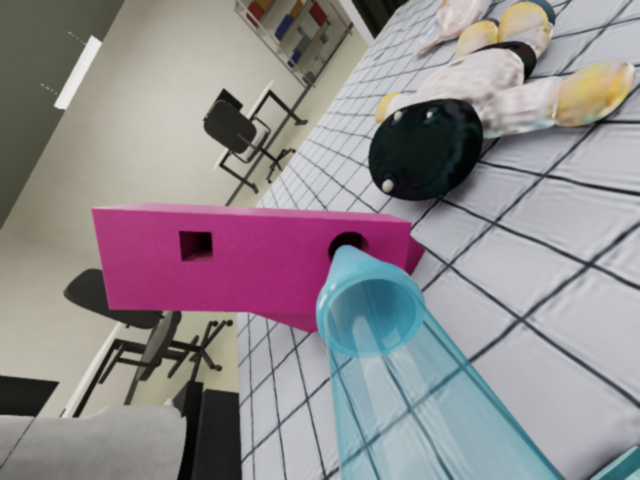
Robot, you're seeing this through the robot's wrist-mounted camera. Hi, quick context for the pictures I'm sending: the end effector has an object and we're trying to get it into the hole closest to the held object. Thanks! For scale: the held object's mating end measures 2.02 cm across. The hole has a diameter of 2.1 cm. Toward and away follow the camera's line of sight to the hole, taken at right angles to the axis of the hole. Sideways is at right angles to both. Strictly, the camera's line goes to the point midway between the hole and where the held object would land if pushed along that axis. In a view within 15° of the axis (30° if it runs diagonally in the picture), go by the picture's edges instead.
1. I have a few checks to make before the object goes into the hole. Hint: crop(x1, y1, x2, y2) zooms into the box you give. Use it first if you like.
crop(290, 210, 430, 350)
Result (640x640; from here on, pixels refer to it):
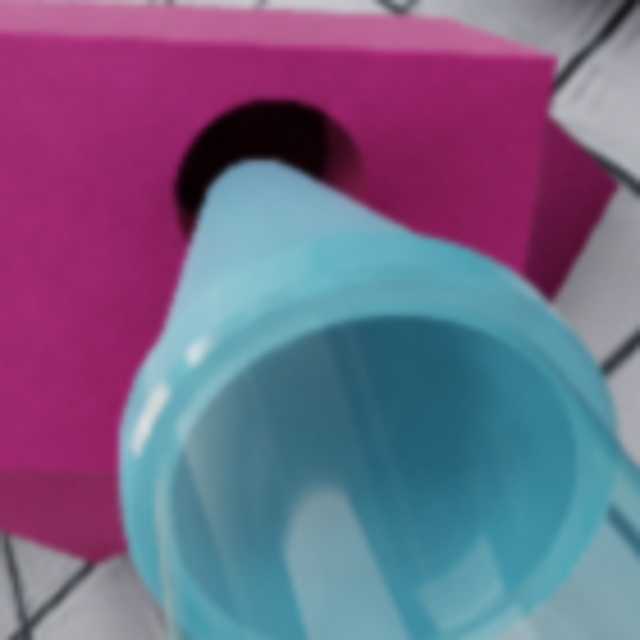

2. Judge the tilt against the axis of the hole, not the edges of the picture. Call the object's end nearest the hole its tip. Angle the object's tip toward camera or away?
away

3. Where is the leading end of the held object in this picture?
(256, 206)

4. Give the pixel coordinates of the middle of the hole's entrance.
(271, 193)

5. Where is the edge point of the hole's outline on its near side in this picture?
(224, 112)

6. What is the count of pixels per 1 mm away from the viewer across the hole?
8.7

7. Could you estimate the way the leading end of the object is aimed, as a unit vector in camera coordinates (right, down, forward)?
[-0.06, -0.34, 0.94]

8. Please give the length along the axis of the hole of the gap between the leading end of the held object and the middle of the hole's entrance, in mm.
2 mm

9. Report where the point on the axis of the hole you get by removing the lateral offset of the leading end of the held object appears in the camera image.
(274, 198)

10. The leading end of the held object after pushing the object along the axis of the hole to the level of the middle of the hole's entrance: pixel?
(253, 201)

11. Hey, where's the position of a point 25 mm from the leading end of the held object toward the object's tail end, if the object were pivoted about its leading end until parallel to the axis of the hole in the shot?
(304, 296)
